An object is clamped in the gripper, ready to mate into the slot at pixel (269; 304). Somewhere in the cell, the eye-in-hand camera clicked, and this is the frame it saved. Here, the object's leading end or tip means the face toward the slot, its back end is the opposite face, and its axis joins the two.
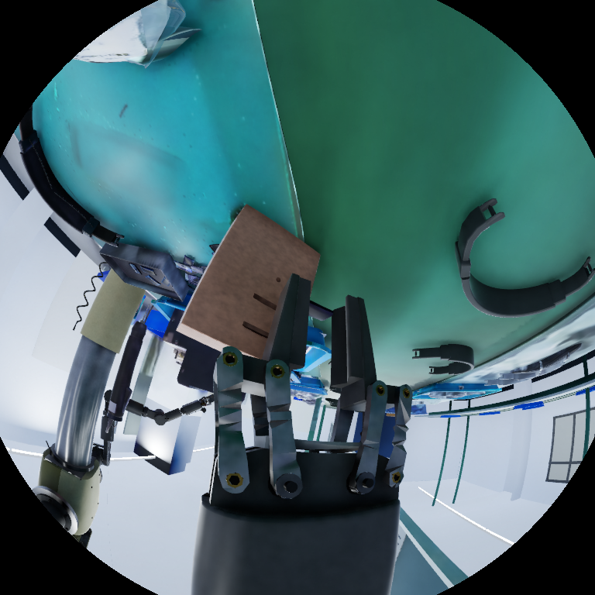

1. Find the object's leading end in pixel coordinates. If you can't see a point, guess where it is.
(306, 313)
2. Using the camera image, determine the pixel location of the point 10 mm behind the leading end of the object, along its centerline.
(314, 308)
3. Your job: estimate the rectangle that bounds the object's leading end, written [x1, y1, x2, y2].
[290, 304, 321, 321]
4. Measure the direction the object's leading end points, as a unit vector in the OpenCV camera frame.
[-0.49, 0.38, 0.78]
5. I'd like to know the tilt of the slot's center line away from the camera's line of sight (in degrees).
33°
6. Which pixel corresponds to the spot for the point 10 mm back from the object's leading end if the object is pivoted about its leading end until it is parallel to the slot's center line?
(315, 310)
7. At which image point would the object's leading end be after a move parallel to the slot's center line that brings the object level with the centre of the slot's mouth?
(290, 318)
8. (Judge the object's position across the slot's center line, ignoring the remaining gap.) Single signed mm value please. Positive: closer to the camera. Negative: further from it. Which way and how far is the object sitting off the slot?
-12.9
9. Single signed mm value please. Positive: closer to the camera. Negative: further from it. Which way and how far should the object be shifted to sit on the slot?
12.9
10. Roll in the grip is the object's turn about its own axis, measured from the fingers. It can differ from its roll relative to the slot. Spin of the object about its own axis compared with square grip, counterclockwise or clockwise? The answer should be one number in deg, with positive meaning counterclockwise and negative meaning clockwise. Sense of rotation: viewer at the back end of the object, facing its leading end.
-3
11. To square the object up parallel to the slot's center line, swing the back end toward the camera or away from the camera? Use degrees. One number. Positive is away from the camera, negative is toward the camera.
2
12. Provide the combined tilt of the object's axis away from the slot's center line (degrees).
9°
